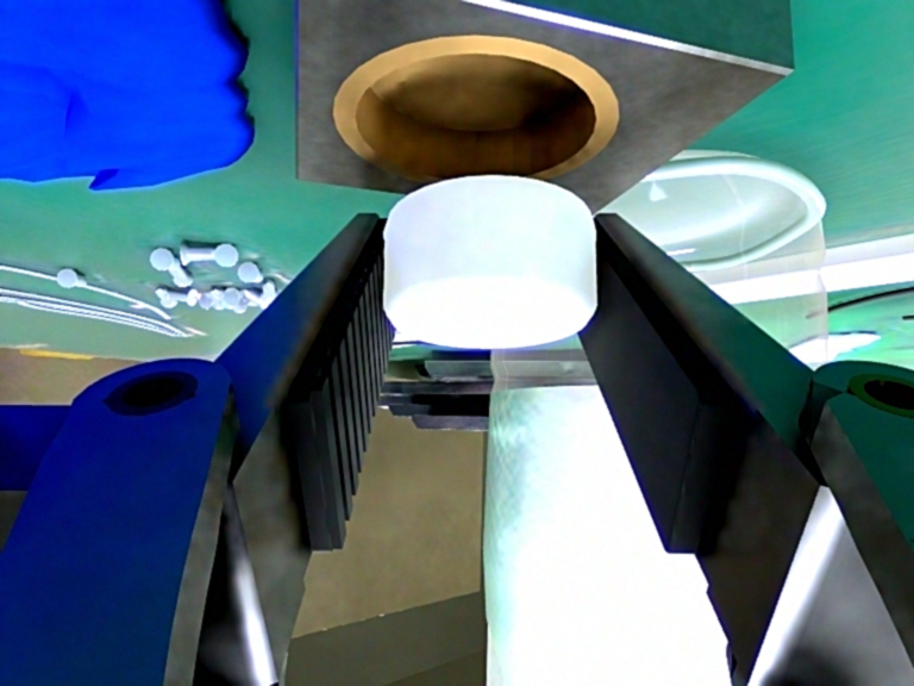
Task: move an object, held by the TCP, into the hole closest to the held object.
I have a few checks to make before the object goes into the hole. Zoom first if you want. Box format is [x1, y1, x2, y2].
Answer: [200, 0, 700, 500]
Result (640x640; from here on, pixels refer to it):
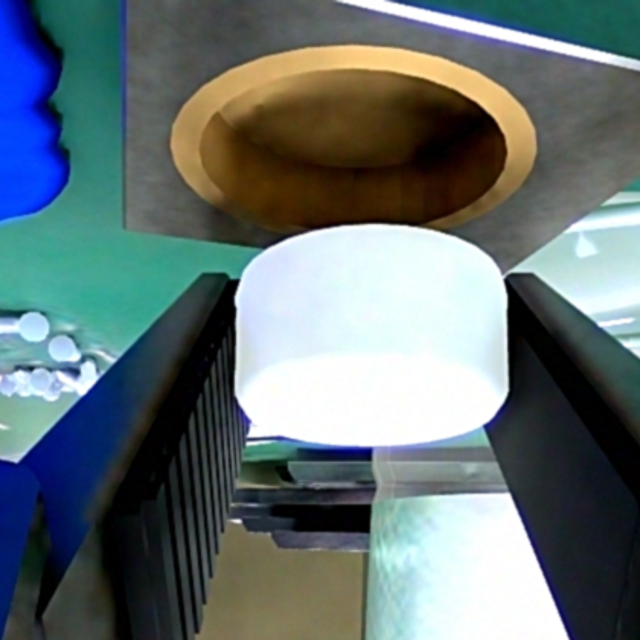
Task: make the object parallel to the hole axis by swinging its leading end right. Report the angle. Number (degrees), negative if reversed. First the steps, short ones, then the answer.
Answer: Leading end at [369, 294]
10 mm back along its center line: [369, 363]
If it were straight, that would be at [367, 366]
The difference has a component of 1.7 px right
At about 7.55 px/mm, that's 1.7 / 7.55 = 0.2 mm
Its tail end leans asin(0.2 / 10) = 1° that way, so its leading end points left
Answer: 1
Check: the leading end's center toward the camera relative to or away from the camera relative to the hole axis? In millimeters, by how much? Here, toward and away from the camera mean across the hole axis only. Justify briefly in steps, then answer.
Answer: Leading end at [369, 294], hole at [352, 167]
Gap along the axis ≈ 11.8 mm
Pushed straight in, it lands at [371, 212]
Its miss has a component of 44.8 px away from the camera
Scale that way ≈ 3.76 px/mm
Offset = 44.8 / 3.76 = 11.9 mm
Answer: Away, 11.9 mm
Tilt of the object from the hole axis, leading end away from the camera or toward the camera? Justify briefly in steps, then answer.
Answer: Leading end at [369, 294]
10 mm back along its center line: [369, 363]
If it were straight, that would be at [367, 366]
The difference has a component of 2.0 px toward the camera
At about 1.92 px/mm, that's 2.0 / 1.92 = 1.0 mm
Its tail end leans asin(1.0 / 10) = 6° that way, so its leading end points away from the camera
Answer: Away
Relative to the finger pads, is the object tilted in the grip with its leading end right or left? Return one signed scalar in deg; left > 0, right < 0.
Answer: 0
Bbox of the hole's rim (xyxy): [198, 68, 505, 232]
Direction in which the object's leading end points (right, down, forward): [0.01, -0.97, 0.26]
